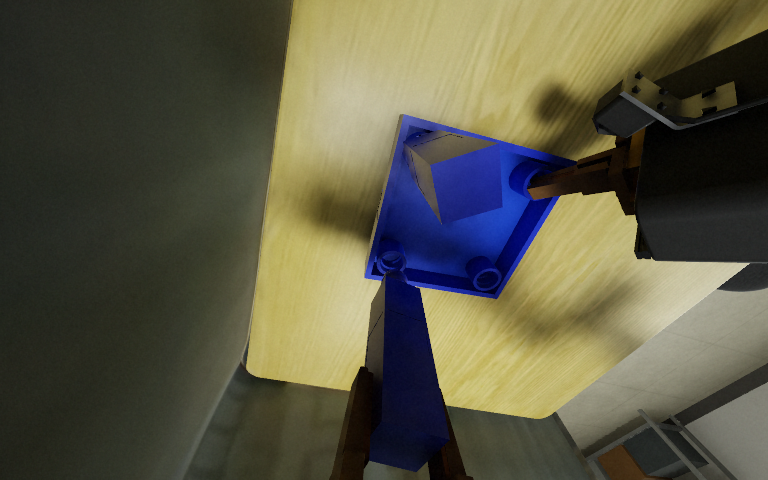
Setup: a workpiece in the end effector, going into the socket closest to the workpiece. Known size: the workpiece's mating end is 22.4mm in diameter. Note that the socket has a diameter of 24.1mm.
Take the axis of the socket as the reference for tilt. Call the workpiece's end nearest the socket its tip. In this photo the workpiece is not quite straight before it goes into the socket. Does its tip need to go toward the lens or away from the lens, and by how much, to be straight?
Toward the lens, 4°
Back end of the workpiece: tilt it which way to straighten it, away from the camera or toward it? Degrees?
Away from the camera, 4°
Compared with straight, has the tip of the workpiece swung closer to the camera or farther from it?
farther
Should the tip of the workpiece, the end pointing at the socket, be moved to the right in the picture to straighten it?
No
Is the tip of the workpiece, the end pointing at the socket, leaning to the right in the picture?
Yes
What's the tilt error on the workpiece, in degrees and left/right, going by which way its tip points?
3° right
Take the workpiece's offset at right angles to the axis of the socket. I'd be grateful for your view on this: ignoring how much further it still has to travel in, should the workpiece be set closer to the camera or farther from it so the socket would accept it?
farther
